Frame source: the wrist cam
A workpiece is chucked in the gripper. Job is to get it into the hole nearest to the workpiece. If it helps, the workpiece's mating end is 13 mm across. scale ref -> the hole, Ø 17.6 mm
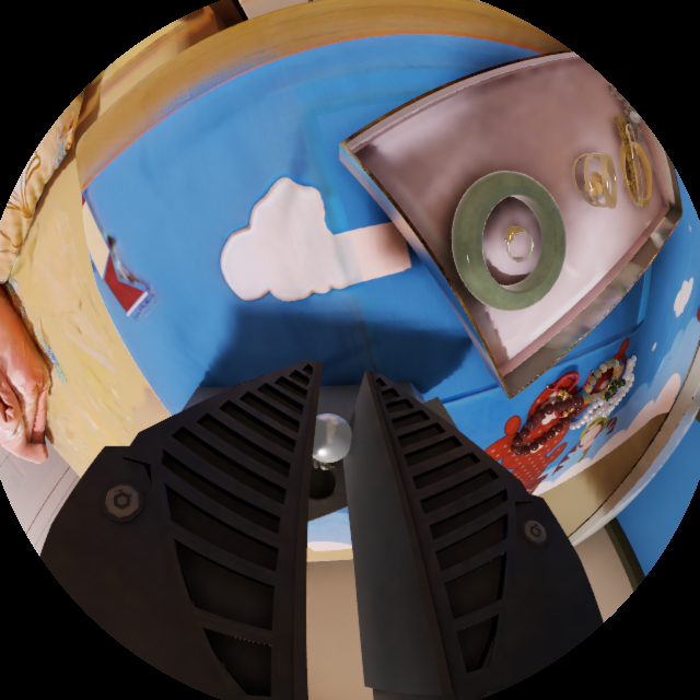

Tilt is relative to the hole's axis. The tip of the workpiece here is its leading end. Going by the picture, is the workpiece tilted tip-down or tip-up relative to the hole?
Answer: tip-down
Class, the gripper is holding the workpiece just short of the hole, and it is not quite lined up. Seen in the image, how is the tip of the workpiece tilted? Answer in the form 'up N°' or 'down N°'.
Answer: down 20°
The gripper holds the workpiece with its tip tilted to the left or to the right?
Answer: The tip is tilted to the left.
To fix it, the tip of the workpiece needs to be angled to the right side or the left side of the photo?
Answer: It needs to be angled to the right side.
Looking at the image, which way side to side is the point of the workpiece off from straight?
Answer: Left
